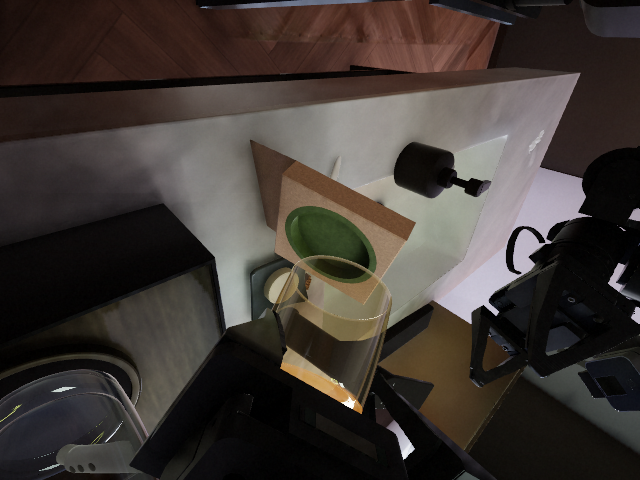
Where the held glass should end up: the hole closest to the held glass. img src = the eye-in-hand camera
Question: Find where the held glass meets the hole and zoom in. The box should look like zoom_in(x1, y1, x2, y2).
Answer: zoom_in(210, 120, 520, 430)
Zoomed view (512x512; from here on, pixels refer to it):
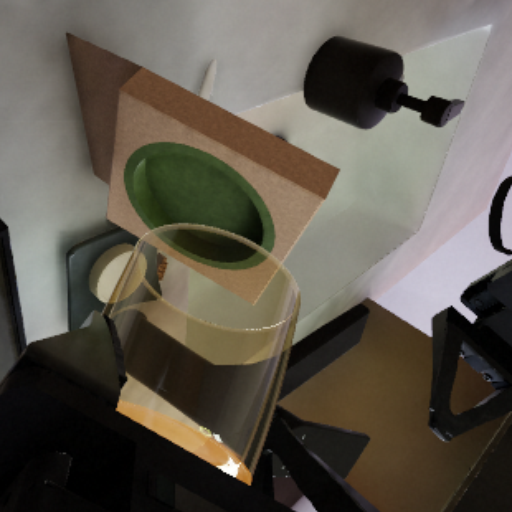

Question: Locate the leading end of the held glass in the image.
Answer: (214, 281)

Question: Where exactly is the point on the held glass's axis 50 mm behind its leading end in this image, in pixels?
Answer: (172, 395)

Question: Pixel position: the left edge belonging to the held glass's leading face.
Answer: (136, 243)

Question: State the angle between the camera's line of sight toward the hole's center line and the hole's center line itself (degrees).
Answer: 54°

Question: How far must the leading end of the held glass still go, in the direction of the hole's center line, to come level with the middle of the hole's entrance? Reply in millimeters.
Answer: 39.4 mm

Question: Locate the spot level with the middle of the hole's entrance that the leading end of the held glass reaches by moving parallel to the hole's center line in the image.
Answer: (252, 217)

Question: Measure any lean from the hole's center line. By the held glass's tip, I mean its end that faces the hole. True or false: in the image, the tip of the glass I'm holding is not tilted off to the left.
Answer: False

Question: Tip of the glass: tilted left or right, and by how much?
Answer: Left by 9°

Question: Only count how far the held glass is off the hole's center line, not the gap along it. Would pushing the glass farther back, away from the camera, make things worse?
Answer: No

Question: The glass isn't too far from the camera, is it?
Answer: No, it isn't.

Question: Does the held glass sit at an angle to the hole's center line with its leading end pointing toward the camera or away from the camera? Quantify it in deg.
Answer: Away, 3°

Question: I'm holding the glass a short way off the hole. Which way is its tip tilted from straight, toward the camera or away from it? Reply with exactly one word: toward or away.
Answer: away
